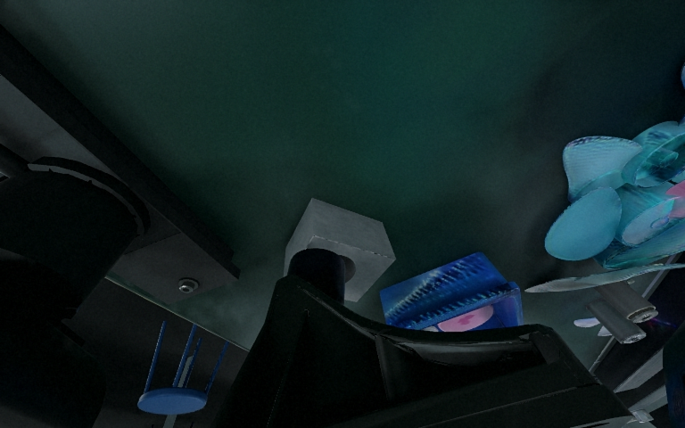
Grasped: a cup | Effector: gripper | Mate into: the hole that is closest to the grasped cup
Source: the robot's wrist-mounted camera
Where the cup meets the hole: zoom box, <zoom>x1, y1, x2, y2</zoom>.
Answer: <zoom>220, 180, 380, 340</zoom>
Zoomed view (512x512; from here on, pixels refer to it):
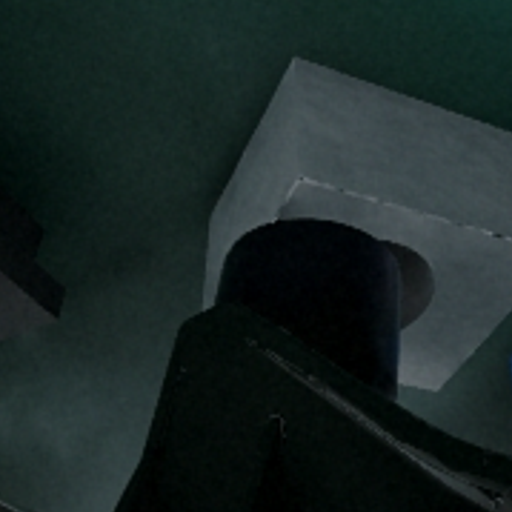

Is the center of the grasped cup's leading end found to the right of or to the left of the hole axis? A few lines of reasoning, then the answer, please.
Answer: Leading end at (312, 272), hole at (355, 295)
Gap along the axis ≈ 12.5 mm
Pushed straight in, it lands at (310, 228)
Its miss has a component of 39.2 px left
Scale that way ≈ 4.31 px/mm
Offset = 39.2 / 4.31 = 9.1 mm
Answer: Left

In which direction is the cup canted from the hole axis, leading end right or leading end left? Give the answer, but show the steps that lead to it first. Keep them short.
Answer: Leading end at (312, 272)
10 mm back along its center line: (307, 314)
If it were straight, that would be at (314, 311)
The difference has a component of 7.7 px left
At about 5.04 px/mm, that's 7.7 / 5.04 = 1.5 mm
Its rear end leans asin(1.5 / 10) = 9° that way, so its leading end points right
Answer: Right

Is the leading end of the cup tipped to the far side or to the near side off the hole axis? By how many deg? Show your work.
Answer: Leading end at (312, 272)
10 mm back along its center line: (307, 314)
If it were straight, that would be at (314, 311)
The difference has a component of 2.5 px to the far side
At about 3.1 px/mm, that's 2.5 / 3.1 = 0.8 mm
Its rear end leans asin(0.8 / 10) = 5° that way, so its leading end points to the near side
Answer: 5° to the near side

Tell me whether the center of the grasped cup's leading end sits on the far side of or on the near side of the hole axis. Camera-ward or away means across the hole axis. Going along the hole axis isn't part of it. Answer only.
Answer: Near side
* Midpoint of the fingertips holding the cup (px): (307, 349)
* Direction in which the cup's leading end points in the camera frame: [0.04, -0.68, 0.73]
